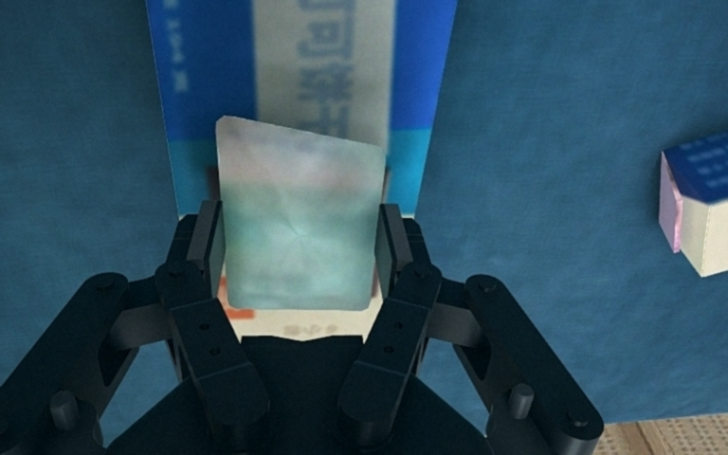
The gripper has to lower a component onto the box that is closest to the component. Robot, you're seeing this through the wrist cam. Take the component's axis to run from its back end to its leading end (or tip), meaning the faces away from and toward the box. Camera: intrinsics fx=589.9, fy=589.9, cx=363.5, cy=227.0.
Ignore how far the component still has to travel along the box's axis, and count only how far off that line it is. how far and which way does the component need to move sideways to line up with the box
1 mm right

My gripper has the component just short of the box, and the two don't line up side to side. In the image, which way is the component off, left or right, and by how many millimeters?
Left, 1 mm

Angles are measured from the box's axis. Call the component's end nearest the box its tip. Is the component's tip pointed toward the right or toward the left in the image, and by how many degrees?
Toward the right, 3.1°

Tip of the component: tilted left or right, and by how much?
Right by 3.1°

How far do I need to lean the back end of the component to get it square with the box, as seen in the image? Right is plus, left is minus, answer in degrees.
3.1°

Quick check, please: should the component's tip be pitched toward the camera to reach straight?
Yes
